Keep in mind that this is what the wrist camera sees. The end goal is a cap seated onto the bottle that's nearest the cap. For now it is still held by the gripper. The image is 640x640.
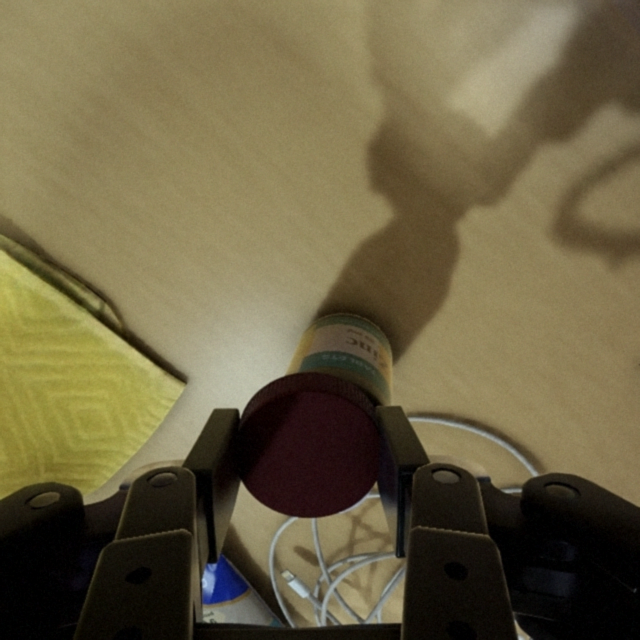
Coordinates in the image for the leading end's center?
(309,436)

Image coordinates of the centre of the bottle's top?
(320,473)

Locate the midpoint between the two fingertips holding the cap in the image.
(309,438)

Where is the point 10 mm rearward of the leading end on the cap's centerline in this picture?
(309,457)

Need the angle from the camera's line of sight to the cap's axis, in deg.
33

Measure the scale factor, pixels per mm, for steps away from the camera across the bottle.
2.4

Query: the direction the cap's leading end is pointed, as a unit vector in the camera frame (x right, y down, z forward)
[-0.01, -0.32, 0.95]

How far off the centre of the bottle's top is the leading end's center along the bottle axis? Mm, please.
10 mm

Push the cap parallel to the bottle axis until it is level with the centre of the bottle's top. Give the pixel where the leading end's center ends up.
(314,417)

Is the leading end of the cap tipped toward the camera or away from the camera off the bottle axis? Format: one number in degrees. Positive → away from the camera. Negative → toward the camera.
6

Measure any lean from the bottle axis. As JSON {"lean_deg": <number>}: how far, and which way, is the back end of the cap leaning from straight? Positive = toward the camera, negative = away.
{"lean_deg": 6}

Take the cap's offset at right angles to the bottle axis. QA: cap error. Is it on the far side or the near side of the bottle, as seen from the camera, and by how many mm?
Near side, 21 mm

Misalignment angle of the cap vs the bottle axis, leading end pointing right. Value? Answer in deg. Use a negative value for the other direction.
-8

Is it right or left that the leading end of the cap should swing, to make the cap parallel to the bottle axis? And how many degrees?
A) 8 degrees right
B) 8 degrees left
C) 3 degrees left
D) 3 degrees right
A
